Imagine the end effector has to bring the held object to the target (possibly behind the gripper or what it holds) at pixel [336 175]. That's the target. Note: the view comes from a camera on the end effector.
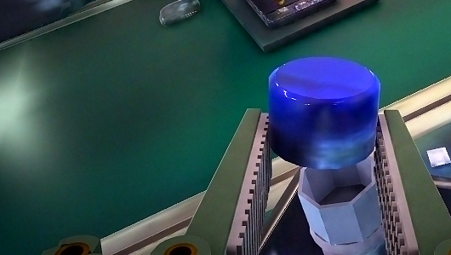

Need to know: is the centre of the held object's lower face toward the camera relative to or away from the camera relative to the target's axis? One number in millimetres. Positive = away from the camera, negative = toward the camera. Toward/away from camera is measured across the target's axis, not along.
-4

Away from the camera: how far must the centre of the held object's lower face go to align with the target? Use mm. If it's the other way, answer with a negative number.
4

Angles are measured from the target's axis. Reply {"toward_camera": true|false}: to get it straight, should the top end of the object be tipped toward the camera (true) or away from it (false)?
{"toward_camera": true}

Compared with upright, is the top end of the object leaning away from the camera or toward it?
away

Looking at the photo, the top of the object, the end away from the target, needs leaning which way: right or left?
left

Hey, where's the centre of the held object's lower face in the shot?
(321, 138)

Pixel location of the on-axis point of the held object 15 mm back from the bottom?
(323, 95)

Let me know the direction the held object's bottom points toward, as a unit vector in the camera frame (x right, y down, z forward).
[-0.03, 0.95, 0.31]

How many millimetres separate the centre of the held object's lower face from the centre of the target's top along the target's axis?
21 mm

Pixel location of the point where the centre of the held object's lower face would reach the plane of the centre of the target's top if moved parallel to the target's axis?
(337, 185)

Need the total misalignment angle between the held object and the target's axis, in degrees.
18.9

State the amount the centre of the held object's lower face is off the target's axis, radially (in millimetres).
4
